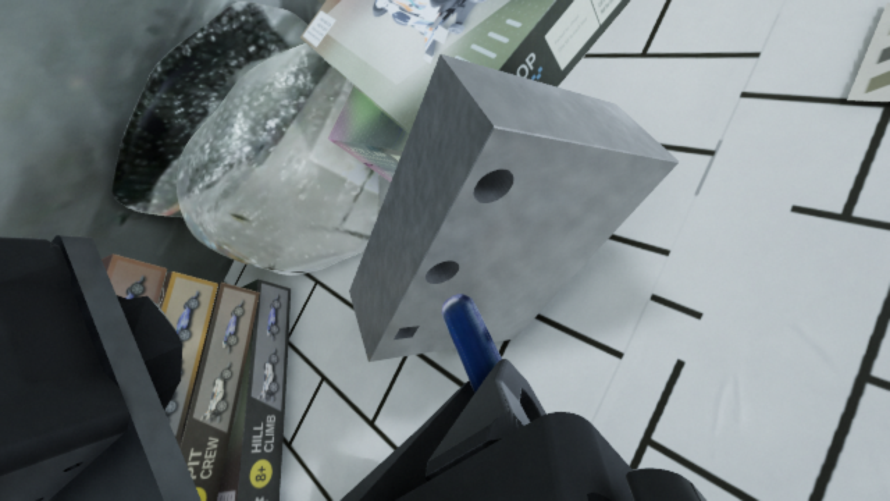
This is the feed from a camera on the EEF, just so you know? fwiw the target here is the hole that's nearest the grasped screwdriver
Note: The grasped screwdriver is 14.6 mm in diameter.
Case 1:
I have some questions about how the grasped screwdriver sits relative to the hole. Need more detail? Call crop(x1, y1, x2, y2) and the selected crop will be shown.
crop(360, 230, 550, 420)
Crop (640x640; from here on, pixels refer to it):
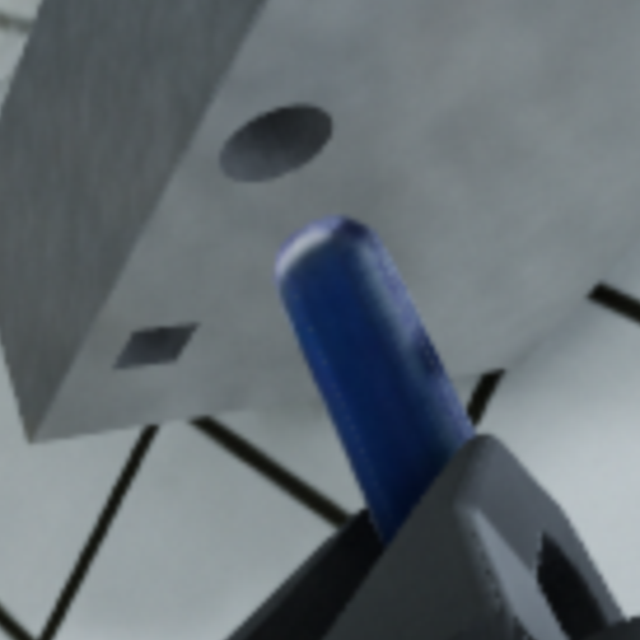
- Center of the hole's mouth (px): (276,144)
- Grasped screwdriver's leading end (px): (315,234)
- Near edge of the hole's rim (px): (262,113)
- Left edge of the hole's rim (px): (220,169)
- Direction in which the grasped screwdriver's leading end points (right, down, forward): [-0.35, -0.73, 0.58]
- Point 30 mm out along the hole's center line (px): (363,337)
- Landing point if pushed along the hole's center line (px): (271,137)
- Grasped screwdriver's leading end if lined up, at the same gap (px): (320,240)
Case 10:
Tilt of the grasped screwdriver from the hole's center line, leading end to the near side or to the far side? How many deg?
Far side, 1°
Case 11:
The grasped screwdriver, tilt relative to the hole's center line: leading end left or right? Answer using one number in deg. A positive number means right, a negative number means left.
0
